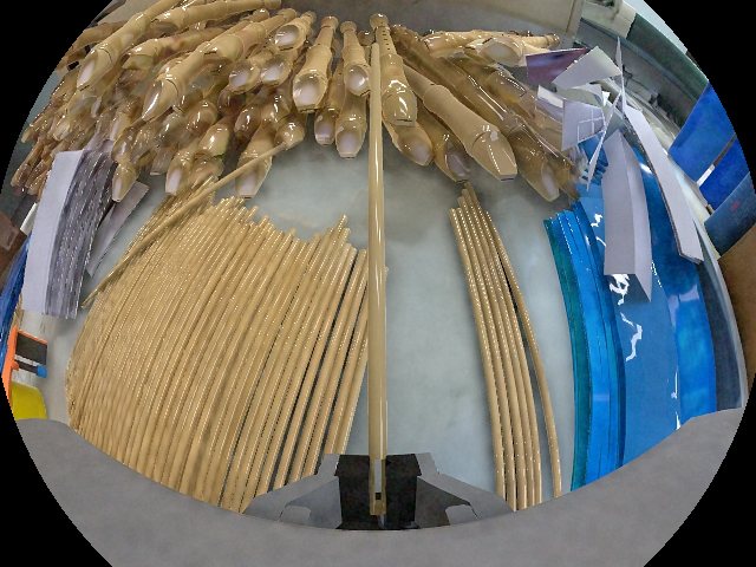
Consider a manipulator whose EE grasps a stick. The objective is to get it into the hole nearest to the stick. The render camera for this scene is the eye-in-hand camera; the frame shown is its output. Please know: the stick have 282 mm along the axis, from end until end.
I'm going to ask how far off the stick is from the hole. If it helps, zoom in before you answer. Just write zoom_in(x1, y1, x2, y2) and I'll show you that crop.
zoom_in(300, 410, 430, 540)
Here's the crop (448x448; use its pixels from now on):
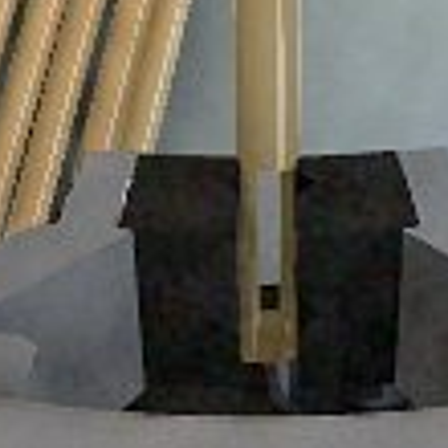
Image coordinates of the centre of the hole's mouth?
(337, 369)
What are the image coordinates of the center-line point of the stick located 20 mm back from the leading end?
(268, 180)
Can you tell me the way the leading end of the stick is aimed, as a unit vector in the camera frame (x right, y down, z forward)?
[0.01, 0.95, -0.32]
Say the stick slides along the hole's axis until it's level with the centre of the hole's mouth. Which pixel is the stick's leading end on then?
(270, 368)
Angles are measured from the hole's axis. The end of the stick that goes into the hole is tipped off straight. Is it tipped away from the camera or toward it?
toward
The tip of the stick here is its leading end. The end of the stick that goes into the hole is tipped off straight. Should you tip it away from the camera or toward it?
away
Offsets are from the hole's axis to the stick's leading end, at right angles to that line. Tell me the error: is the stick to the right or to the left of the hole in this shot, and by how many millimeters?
To the left, 6.6 millimeters
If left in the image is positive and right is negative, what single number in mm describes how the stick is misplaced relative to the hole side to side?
+6.6 mm
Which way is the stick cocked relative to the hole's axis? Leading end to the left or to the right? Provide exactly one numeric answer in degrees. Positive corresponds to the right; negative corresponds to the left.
1
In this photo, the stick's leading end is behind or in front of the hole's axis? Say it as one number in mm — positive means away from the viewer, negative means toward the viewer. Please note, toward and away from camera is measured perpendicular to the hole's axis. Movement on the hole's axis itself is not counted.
0.1
